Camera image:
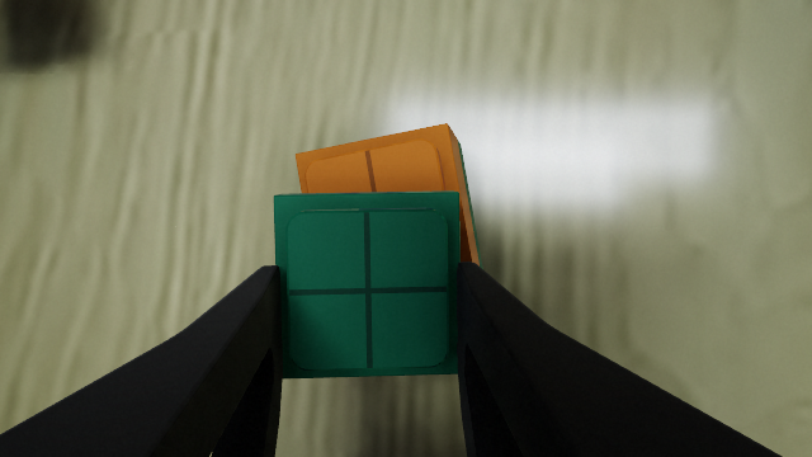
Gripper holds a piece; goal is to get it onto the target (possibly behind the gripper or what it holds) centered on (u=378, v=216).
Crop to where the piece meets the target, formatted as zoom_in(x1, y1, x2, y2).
zoom_in(100, 7, 550, 457)
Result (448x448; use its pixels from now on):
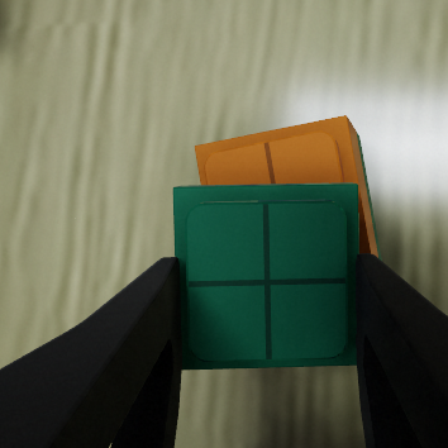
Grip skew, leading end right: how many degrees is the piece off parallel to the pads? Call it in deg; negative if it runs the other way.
-0.1
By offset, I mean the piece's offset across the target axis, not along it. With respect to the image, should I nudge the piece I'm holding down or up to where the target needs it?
up
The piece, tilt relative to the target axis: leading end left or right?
Left
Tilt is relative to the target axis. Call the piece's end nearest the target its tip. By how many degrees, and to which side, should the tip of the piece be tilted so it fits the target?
11.7° to the right
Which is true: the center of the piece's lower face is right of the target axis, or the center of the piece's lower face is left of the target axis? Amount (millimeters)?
0.6 mm left
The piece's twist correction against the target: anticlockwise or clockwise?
The twist correction is anticlockwise.
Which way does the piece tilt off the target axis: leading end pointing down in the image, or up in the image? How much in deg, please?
5.5° up
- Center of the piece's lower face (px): (268, 269)
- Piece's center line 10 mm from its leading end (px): (267, 278)
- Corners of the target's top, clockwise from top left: (199, 152), (333, 126), (358, 265), (222, 288)
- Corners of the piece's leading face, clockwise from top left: (179, 185), (352, 182), (354, 351), (184, 356)
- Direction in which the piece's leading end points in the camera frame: [-0.04, -0.07, 1.00]
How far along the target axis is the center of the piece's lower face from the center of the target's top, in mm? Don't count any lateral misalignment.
Hard to tell when looking along the axis: about 0 to 10 mm. A side view would settle it.
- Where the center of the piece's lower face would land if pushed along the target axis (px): (274, 268)
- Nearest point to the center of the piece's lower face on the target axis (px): (271, 207)
